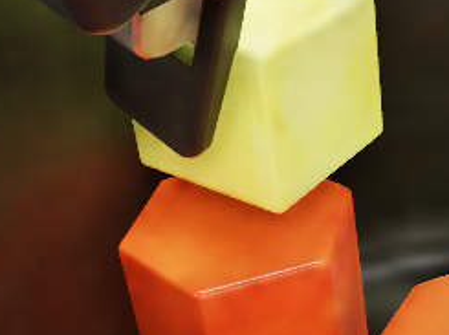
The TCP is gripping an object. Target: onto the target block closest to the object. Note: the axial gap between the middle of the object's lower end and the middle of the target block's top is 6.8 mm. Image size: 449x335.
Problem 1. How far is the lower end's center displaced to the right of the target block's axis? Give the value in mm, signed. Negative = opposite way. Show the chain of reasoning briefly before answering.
Lower end at (260, 150), target block at (235, 215)
Gap along the axis ≈ 6.8 mm
Pushed straight on, it lands at (265, 182)
Its miss has a component of 35.6 px right
Scale that way ≈ 5.6 px/mm
Offset = 35.6 / 5.6 = 6.4 mm
Answer: 6.4
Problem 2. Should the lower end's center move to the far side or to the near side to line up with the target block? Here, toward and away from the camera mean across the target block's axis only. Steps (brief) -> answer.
Lower end at (260, 150), target block at (235, 215)
Gap along the axis ≈ 6.8 mm
Pushed straight on, it lands at (265, 182)
Its miss has a component of 28.5 px to the far side
Scale that way ≈ 3.1 px/mm
Offset = 28.5 / 3.1 = 9.2 mm
Answer: Near side
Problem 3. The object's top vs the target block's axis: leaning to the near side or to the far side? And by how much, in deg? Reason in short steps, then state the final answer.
Lower end at (260, 150)
20 mm back along its center line: (247, 48)
If it were straight, that would be at (244, 49)
The difference has a component of 0.5 px to the far side
At about 2.3 px/mm, that's 0.5 / 2.3 = 0.2 mm
Its top leans asin(0.2 / 20) = 1° that way, so its lower end points to the near side
Answer: Far side, 1 degree
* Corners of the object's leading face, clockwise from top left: (138, 165), (244, 98), (385, 134), (281, 218)
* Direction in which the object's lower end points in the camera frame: [0.15, 0.91, 0.39]
